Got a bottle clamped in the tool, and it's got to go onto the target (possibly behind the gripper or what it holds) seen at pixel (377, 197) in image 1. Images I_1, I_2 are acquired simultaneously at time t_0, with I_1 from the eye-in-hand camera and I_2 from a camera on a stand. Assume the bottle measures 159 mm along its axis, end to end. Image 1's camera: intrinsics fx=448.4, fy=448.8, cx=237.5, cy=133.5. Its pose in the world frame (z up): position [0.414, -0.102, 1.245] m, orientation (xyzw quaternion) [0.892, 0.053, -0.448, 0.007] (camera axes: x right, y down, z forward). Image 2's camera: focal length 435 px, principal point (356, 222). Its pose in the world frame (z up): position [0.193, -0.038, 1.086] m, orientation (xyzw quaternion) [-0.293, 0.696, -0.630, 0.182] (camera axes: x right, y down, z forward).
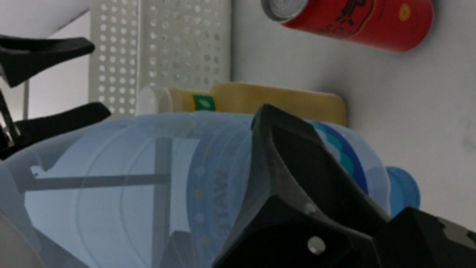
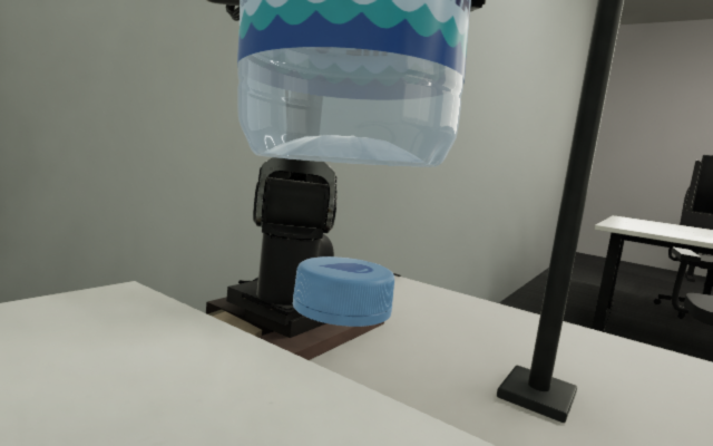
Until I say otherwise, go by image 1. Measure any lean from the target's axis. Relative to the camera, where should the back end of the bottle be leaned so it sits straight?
Away from the camera

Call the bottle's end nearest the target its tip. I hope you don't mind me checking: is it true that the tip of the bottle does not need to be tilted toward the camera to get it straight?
No

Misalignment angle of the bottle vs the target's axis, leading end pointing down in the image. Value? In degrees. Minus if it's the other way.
0

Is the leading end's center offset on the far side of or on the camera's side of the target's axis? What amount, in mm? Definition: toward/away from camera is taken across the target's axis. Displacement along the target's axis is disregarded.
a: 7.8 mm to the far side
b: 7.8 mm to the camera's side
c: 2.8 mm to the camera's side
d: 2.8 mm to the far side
c

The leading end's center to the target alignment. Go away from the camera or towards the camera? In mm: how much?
away, 2.8 mm
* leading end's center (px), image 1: (337, 193)
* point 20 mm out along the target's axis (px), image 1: (351, 199)
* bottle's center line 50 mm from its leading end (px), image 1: (256, 200)
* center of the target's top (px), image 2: (346, 267)
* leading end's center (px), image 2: (346, 161)
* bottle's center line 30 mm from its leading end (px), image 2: (352, 58)
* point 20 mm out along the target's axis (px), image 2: (354, 204)
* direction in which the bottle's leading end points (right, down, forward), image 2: [-0.07, 0.99, 0.11]
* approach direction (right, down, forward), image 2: [-0.12, 0.98, 0.14]
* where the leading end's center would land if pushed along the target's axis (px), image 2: (334, 267)
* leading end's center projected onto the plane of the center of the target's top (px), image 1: (381, 191)
